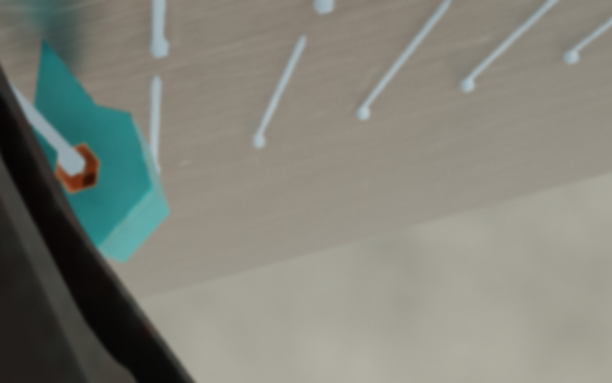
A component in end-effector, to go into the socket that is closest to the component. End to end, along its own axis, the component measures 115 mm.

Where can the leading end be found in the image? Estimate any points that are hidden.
x=77, y=167
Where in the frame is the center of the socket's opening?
x=77, y=168
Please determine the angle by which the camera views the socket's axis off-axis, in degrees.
15
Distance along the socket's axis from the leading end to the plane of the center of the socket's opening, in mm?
Unclear from nearly end-on: roughly 1 to 21 mm. A look from the side would settle it.
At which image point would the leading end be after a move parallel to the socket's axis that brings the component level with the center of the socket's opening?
x=88, y=179
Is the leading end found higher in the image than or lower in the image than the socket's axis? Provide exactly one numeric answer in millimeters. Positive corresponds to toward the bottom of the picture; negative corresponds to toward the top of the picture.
2
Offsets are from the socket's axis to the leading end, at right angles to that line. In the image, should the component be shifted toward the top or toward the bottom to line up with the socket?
Toward the top
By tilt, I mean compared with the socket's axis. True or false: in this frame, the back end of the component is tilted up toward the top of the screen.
True
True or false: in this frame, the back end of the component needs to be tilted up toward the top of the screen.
False
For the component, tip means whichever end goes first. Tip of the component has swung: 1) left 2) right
2
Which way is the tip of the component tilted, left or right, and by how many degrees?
Right, 12 degrees
